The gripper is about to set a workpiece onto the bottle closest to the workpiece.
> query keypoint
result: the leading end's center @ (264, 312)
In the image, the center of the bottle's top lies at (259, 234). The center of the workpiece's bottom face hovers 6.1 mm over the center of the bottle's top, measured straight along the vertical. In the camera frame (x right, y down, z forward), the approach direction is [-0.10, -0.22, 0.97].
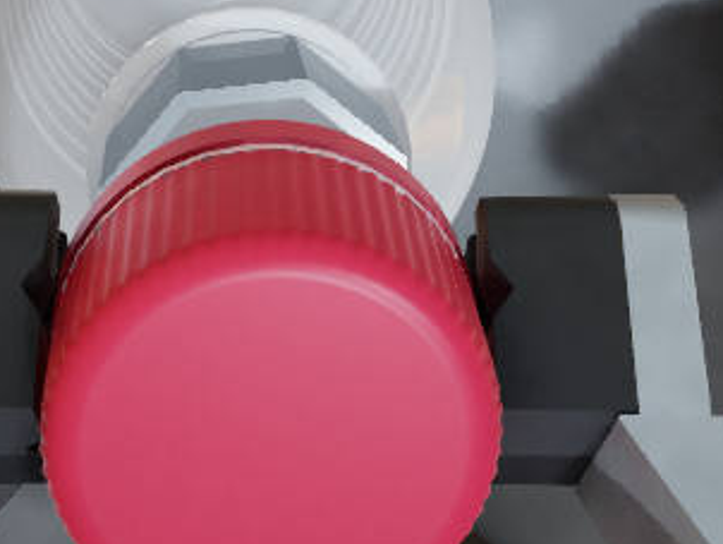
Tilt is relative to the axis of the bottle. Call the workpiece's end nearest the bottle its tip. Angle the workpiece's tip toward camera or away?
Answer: away

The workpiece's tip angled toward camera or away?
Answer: toward

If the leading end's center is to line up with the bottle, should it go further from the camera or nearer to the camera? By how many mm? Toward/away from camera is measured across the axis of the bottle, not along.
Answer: 4.3 mm nearer

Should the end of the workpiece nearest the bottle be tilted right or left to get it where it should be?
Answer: left

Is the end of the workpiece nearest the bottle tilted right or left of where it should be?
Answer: right
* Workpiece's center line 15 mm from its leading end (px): (271, 406)
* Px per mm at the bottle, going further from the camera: 12.0
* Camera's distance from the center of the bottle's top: 13.8 cm
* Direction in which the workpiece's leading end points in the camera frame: [-0.08, -0.31, 0.95]
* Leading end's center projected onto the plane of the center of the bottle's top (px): (261, 286)
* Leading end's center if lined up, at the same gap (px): (263, 258)
